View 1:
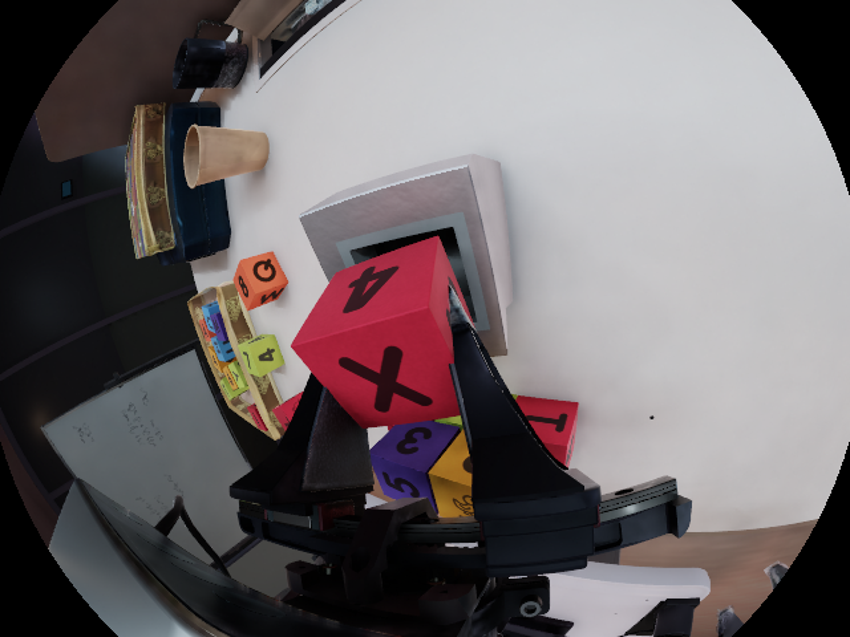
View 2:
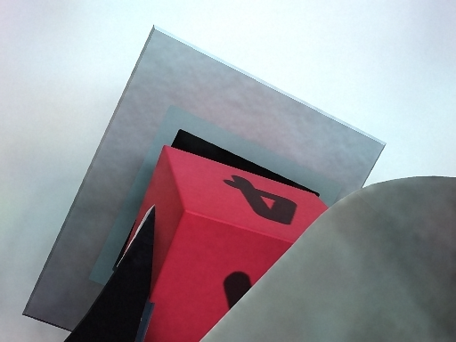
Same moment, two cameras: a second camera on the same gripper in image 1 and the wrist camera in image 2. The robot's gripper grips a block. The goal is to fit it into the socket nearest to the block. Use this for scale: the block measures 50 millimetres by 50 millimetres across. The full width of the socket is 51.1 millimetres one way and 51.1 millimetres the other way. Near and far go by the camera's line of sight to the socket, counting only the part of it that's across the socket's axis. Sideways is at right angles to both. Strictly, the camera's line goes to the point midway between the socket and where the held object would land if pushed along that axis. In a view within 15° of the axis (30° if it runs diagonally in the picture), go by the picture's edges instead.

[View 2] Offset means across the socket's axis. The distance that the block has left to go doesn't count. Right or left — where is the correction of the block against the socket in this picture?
Right
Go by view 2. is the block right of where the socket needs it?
no
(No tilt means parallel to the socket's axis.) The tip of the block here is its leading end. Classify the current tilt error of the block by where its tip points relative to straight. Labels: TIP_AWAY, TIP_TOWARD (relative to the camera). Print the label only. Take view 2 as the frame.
TIP_TOWARD
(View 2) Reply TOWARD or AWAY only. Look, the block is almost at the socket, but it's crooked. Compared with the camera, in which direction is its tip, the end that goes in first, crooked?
TOWARD
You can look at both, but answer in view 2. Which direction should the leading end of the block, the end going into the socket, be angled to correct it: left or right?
right
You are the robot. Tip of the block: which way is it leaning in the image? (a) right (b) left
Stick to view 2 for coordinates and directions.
b
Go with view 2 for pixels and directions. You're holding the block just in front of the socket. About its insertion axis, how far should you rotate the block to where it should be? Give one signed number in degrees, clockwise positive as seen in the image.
+5°
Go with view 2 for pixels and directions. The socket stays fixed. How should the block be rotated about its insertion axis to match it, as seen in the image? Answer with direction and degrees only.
clockwise 5 degrees
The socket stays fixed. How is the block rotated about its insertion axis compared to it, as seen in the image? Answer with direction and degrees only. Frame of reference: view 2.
counterclockwise 5 degrees
